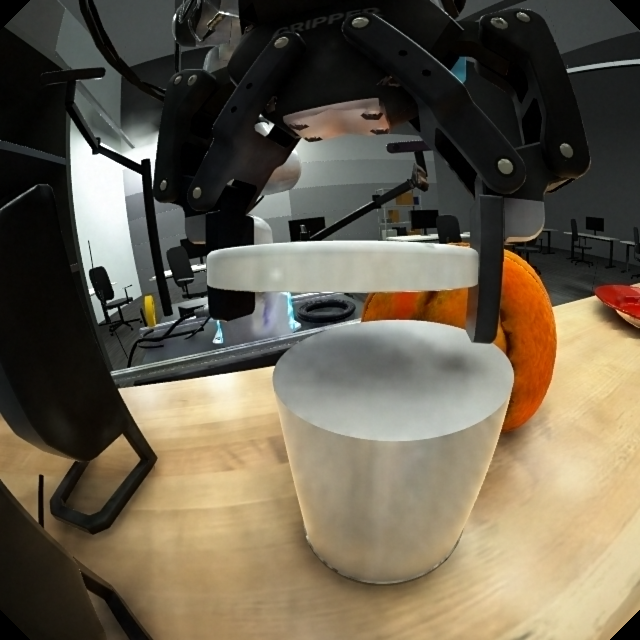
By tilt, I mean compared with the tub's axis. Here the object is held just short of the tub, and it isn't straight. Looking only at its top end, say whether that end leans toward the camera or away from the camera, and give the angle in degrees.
Away from the camera, 7°
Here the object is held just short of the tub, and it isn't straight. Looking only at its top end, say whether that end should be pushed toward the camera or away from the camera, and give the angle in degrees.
Toward the camera, 7°
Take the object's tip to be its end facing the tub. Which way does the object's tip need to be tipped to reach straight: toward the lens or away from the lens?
Away from the lens, by 7°.
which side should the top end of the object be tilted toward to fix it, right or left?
left
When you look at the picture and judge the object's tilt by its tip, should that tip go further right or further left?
The tip should go further right.
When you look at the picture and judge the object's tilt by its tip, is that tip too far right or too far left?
The tip is too far left.
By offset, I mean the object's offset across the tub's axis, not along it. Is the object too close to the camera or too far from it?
Too far
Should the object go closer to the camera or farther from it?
Closer
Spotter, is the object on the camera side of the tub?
No
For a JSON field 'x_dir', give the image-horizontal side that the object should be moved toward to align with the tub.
right
